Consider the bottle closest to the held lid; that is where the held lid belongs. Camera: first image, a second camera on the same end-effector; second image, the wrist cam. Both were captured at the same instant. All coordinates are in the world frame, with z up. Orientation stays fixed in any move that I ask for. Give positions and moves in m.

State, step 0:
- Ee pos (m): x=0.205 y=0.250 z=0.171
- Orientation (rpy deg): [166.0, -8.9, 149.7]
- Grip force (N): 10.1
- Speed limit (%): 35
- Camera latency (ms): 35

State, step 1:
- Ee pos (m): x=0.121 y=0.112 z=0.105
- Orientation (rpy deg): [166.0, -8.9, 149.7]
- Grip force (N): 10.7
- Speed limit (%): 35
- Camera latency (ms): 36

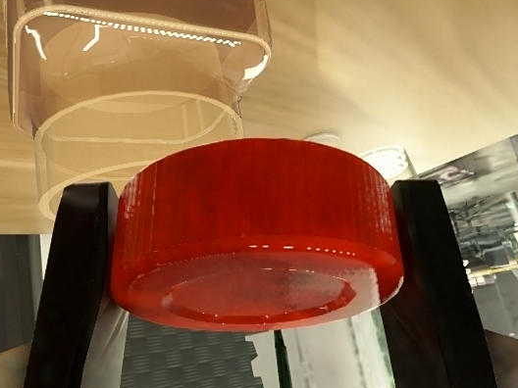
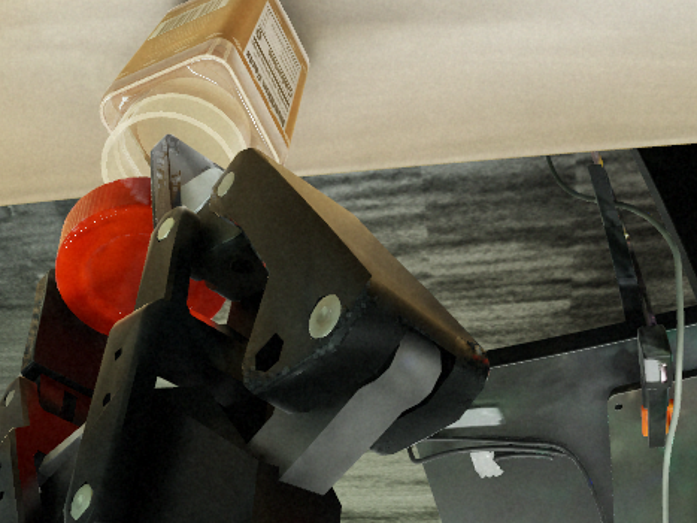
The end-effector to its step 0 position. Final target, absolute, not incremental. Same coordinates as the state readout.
x=0.205 y=0.250 z=0.171
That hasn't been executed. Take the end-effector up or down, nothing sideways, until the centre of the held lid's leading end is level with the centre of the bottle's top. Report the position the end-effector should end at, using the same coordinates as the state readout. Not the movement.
x=0.121 y=0.112 z=0.097
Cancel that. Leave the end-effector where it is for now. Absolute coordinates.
x=0.121 y=0.112 z=0.105
